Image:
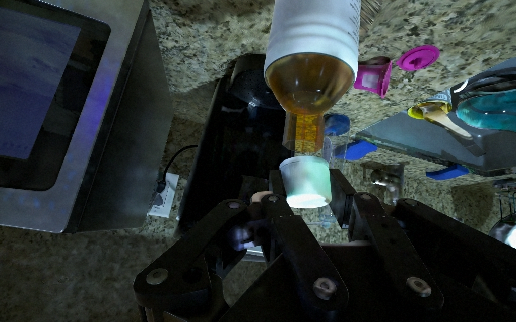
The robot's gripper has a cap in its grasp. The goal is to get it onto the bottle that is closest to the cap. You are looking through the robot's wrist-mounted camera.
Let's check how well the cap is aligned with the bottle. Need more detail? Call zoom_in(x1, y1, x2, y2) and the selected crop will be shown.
zoom_in(240, 120, 350, 230)
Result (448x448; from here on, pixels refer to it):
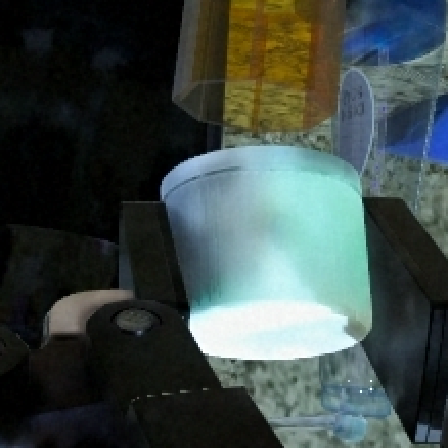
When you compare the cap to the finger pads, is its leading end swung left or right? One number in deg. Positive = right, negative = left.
3
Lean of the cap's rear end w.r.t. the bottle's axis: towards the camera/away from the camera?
Towards
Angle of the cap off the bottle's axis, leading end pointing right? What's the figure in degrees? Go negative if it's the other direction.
-7
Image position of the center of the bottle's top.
(252, 107)
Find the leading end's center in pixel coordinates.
(258, 186)
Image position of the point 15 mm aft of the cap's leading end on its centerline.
(261, 275)
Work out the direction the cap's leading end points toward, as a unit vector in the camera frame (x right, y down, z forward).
[0.04, -0.91, 0.42]
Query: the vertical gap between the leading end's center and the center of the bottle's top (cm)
1.34
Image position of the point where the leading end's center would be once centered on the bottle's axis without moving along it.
(244, 185)
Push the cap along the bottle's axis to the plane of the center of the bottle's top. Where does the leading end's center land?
(266, 108)
